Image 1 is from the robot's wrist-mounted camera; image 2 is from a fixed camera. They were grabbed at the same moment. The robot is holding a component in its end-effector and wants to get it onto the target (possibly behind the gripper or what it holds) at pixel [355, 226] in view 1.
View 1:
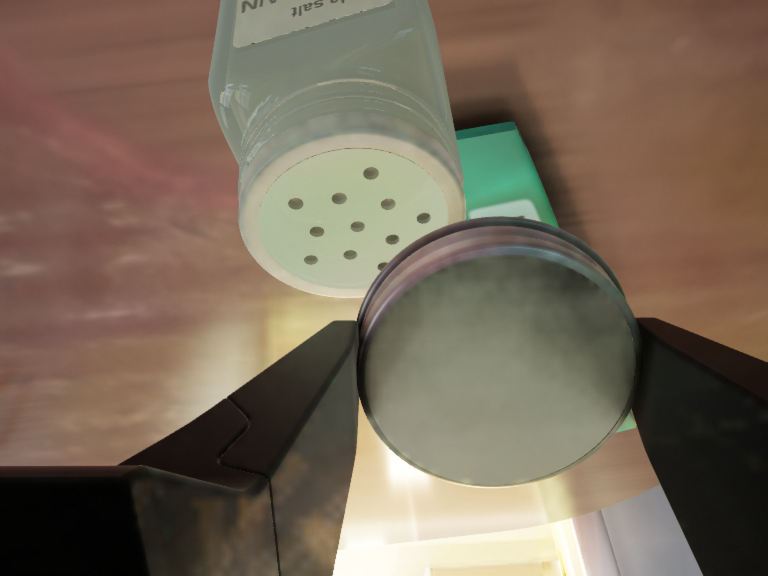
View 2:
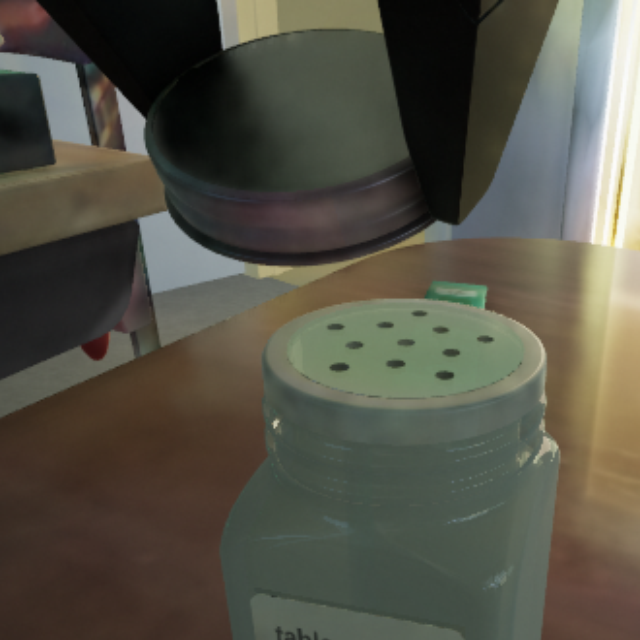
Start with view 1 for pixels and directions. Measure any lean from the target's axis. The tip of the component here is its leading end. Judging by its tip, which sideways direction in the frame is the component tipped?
Right

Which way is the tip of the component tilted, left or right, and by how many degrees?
Right, 3 degrees

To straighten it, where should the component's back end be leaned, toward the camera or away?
It should be leaned away from the camera.

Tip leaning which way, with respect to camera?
Away from the camera.

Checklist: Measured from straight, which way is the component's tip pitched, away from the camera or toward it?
The tip is pitched 26° away from the camera.

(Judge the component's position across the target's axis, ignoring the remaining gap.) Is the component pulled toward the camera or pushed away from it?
pushed

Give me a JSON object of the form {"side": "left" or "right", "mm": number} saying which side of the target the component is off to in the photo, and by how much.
{"side": "right", "mm": 19}

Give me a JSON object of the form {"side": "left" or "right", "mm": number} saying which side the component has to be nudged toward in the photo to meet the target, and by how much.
{"side": "left", "mm": 19}
